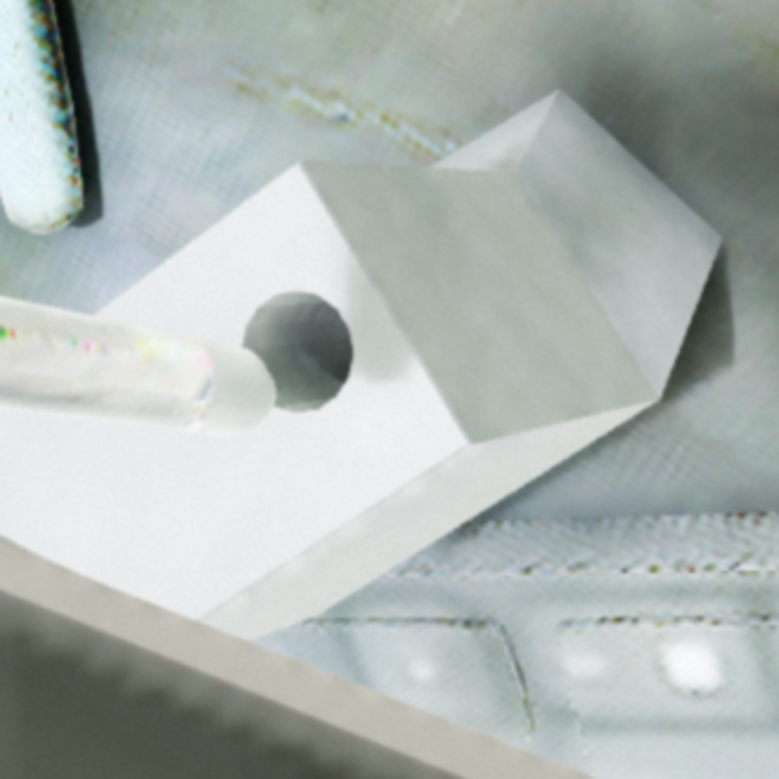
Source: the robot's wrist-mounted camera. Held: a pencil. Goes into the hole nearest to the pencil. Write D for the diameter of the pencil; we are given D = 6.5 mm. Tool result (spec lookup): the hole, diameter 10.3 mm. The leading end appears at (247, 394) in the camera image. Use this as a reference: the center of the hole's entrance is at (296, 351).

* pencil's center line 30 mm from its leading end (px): (44, 359)
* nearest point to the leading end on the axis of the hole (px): (143, 369)
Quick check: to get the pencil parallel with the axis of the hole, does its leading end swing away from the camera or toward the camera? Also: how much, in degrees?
toward, 3 deg
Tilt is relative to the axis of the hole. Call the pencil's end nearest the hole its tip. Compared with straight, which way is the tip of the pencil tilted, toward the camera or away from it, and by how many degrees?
Away from the camera, 3°
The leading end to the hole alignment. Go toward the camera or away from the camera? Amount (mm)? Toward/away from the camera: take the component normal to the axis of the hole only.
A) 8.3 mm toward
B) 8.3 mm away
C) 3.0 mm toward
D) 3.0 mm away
B
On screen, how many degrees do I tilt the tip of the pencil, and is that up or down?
8°, up
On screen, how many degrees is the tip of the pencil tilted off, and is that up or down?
8°, down
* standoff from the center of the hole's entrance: 27.1 mm
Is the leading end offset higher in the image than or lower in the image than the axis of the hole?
lower
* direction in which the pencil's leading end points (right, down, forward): [0.46, 0.10, 0.88]
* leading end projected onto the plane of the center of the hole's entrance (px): (390, 372)
